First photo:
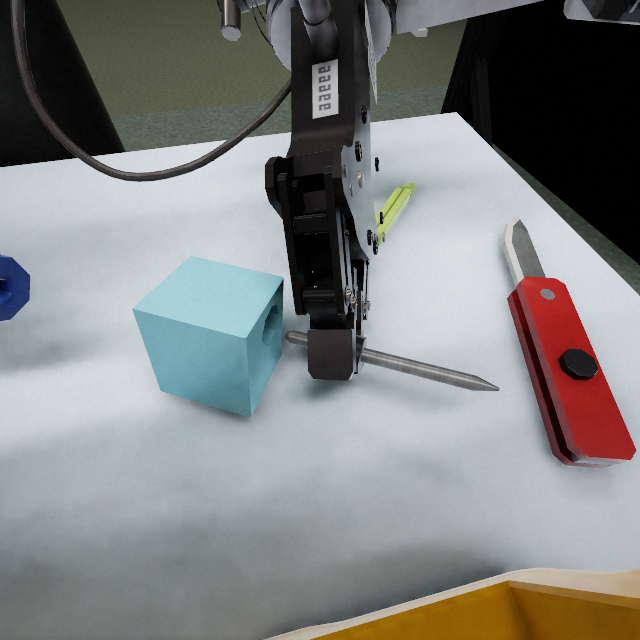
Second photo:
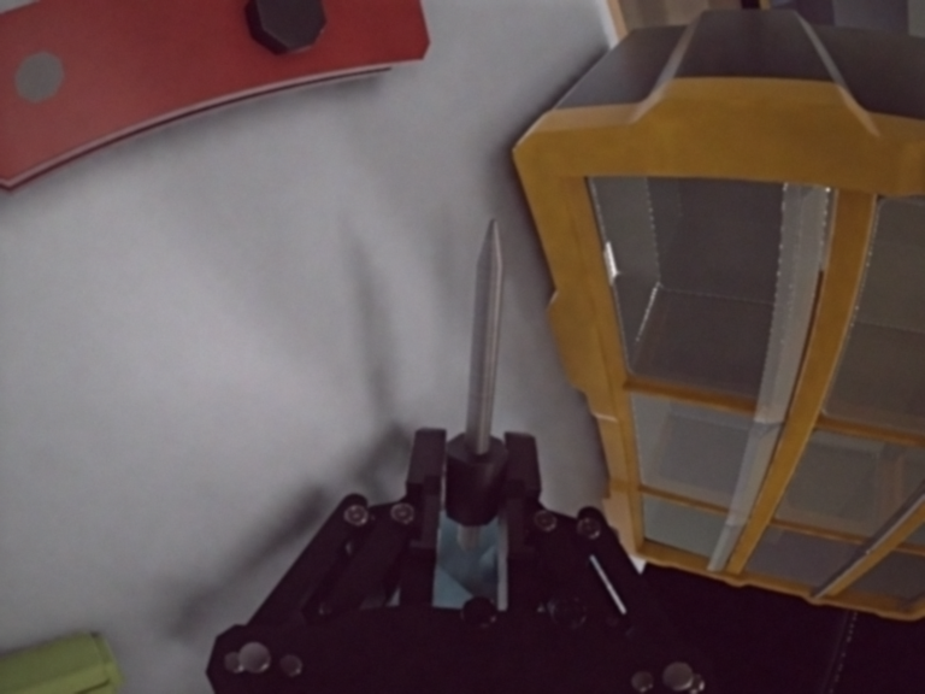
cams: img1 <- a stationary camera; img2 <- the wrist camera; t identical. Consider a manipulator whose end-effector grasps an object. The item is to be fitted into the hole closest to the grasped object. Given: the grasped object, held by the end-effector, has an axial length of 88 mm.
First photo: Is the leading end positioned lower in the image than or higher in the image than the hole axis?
Lower
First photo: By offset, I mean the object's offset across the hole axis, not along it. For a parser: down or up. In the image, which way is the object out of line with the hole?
down
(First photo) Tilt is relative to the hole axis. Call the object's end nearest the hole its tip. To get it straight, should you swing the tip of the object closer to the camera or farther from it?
closer
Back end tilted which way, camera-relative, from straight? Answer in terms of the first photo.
Toward the camera.
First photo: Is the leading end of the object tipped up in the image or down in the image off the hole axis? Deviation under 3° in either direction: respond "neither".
neither
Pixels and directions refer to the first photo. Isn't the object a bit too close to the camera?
No
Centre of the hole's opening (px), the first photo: (270, 326)
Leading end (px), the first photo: (286, 335)
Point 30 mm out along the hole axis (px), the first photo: (341, 344)
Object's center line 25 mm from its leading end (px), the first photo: (339, 348)
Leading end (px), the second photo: (468, 547)
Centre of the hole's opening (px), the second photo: (511, 564)
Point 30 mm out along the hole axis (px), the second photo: (508, 482)
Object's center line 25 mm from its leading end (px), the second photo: (474, 479)
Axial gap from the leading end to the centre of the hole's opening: 4.6 mm
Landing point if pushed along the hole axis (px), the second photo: (469, 558)
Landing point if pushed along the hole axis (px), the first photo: (276, 332)
